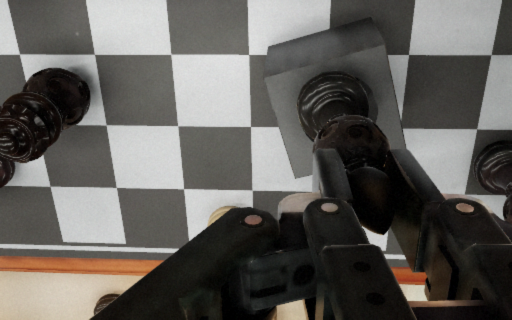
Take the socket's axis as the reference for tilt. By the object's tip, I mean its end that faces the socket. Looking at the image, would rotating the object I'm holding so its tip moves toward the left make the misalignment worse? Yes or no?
Yes
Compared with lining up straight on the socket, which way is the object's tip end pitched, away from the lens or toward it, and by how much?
Toward the lens, 2.7°
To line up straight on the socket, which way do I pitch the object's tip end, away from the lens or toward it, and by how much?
Away from the lens, 2.7°
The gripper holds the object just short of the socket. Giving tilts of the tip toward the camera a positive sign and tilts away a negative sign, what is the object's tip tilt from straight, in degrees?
+2.7°
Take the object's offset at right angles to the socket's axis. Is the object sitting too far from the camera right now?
No
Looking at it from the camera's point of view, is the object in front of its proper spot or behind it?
front
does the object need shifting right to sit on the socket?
yes
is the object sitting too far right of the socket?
no
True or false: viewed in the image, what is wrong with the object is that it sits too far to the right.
False
